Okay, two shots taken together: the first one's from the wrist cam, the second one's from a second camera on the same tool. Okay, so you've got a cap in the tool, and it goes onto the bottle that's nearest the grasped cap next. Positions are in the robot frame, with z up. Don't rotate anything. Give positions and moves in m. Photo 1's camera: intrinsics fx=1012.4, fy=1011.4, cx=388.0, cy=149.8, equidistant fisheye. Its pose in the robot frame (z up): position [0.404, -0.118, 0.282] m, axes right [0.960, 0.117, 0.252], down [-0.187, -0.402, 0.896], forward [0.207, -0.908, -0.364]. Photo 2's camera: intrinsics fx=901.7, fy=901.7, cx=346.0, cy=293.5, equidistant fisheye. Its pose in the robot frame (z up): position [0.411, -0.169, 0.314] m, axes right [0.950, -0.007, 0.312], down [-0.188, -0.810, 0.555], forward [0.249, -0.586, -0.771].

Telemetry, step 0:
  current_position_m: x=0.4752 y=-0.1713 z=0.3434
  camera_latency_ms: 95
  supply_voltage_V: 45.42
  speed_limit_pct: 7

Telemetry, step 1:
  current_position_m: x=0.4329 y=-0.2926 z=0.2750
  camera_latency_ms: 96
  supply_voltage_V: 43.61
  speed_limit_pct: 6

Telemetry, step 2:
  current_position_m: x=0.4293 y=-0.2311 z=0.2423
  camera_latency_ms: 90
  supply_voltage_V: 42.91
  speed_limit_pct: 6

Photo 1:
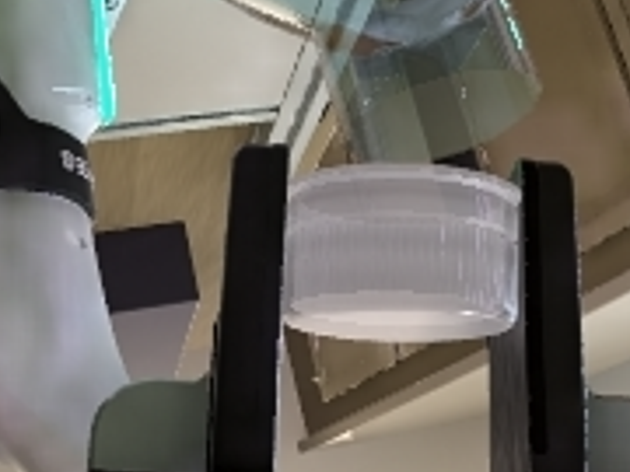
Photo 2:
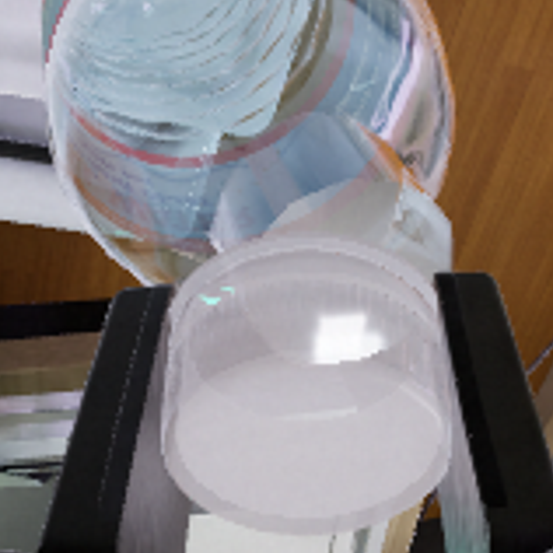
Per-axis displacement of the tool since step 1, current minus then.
x=-0.0036 y=0.0615 z=-0.0327
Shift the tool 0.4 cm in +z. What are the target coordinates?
x=0.4293 y=-0.2311 z=0.2463
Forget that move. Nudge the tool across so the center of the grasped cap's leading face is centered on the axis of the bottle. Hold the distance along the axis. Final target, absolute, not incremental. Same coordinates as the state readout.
x=0.4368 y=-0.2302 z=0.2423
